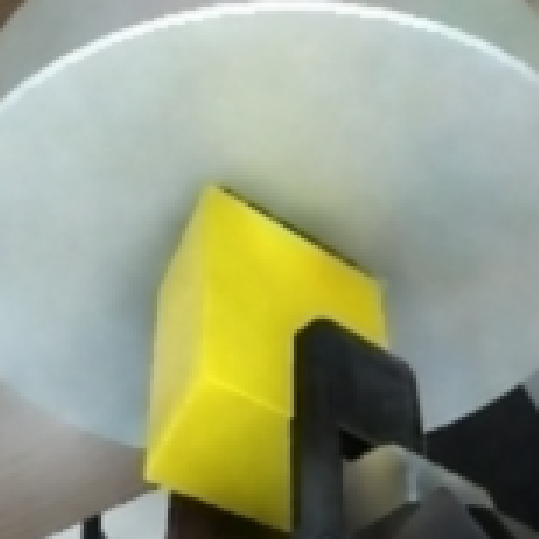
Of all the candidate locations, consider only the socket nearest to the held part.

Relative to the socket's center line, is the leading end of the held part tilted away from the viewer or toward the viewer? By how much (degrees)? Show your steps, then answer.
If it were straight, the held part would be seen about 50° from end-on
It's seen about 49° from end-on
Its back end leans 50 - 49 = 1° toward the viewer, so its leading end points away from the viewer
=> away, 1 deg
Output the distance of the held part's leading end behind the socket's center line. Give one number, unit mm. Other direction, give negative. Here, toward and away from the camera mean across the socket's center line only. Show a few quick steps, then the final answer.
Leading end at (268, 285), socket at (277, 289)
Gap along the axis ≈ 2.2 mm
Pushed straight in, it lands at (268, 276)
Its miss has a component of 13.6 px toward the viewer
Scale that way ≈ 3.52 px/mm
Offset = 13.6 / 3.52 = 3.9 mm
=> -3.9
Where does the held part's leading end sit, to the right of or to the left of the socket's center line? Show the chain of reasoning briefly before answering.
Leading end at (268, 285), socket at (277, 289)
Gap along the axis ≈ 2.2 mm
Pushed straight in, it lands at (268, 276)
Its miss has a component of 8.4 px to the left
Scale that way ≈ 5.43 px/mm
Offset = 8.4 / 5.43 = 1.5 mm
=> left
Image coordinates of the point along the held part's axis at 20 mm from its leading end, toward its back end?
(271, 377)
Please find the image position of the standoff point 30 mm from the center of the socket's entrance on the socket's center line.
(286, 431)
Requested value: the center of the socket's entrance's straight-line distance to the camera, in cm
17.8 cm
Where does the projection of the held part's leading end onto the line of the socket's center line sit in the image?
(278, 298)
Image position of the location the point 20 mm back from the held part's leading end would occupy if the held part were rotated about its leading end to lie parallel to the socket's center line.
(274, 378)
